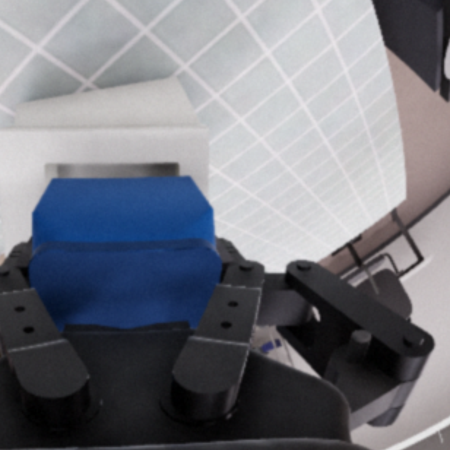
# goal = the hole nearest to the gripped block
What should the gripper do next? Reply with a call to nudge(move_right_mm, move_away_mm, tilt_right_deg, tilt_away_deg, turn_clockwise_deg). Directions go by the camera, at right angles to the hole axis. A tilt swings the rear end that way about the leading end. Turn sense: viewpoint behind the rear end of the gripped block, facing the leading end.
nudge(-6.0, -1.3, -6, -4, -1)
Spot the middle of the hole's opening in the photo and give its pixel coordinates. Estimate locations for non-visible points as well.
(112,227)
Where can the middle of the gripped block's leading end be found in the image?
(122,240)
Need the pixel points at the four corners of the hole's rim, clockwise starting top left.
(44,162), (179,162), (177,284), (52,281)
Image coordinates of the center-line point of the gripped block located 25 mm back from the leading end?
(123,268)
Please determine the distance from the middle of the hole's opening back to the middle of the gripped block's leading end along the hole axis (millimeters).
10
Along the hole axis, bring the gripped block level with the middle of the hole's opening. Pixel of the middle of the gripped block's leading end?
(123,233)
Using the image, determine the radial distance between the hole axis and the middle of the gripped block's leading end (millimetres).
6
